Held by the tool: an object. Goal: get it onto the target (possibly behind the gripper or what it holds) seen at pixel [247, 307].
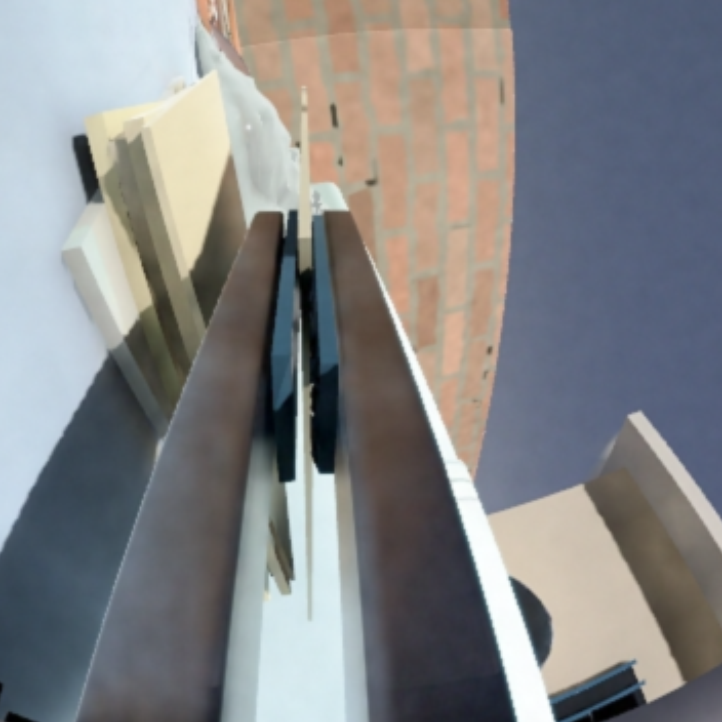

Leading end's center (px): [305, 352]
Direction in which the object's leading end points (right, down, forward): [-1.00, 0.01, 0.02]
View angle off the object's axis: 90 degrees
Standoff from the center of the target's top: 21.7 mm
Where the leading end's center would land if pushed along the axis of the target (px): [255, 360]
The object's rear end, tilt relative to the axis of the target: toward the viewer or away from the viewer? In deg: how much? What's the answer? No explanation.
1 degree toward
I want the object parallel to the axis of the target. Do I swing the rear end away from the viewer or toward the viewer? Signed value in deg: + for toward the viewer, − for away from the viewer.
-1
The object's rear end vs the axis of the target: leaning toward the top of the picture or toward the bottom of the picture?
Down
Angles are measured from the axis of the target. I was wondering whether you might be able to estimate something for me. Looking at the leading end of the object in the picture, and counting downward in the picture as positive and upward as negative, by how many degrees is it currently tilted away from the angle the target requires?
-9°
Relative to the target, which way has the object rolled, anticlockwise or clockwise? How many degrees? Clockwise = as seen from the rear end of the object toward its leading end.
1 degree anticlockwise
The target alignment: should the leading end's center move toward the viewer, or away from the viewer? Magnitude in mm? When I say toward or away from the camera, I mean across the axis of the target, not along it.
Unclear from this view: probably between 15.0 mm toward and 16.0 mm away. I'd look again from closer, or from another side.
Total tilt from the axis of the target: 9 degrees
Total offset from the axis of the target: 23.7 mm
